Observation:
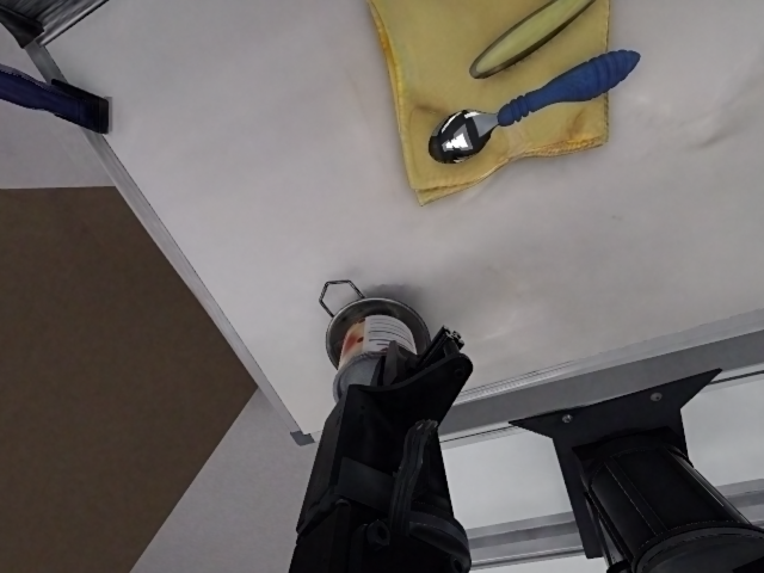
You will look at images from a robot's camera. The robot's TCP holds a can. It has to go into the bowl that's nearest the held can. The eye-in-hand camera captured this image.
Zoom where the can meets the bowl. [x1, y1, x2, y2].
[280, 240, 450, 410]
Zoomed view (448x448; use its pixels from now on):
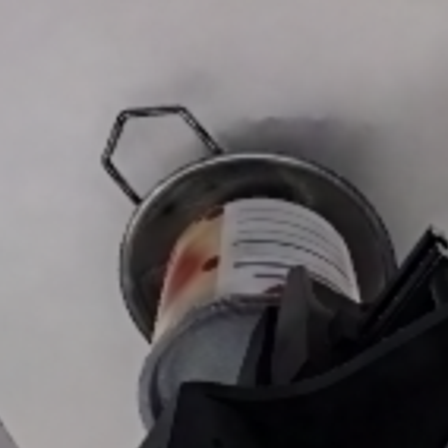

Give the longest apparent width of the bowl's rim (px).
255 px

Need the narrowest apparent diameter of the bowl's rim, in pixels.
220 px

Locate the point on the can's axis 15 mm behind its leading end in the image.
(260, 306)

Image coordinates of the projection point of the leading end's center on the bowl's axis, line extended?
(255, 291)

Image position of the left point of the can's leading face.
(167, 271)

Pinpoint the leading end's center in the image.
(260, 279)

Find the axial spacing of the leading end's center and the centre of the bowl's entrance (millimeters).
6.4 mm

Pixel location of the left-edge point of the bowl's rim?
(129, 265)

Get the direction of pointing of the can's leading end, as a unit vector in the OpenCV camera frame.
[-0.01, -0.38, 0.93]

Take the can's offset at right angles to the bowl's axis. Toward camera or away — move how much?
5.2 mm away from the camera.

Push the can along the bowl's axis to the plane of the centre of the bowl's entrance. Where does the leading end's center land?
(261, 269)

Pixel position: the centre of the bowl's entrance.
(257, 281)

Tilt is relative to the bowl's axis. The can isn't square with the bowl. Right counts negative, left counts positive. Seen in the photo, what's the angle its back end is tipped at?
-4°

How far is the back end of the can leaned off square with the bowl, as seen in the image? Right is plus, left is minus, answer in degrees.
4°
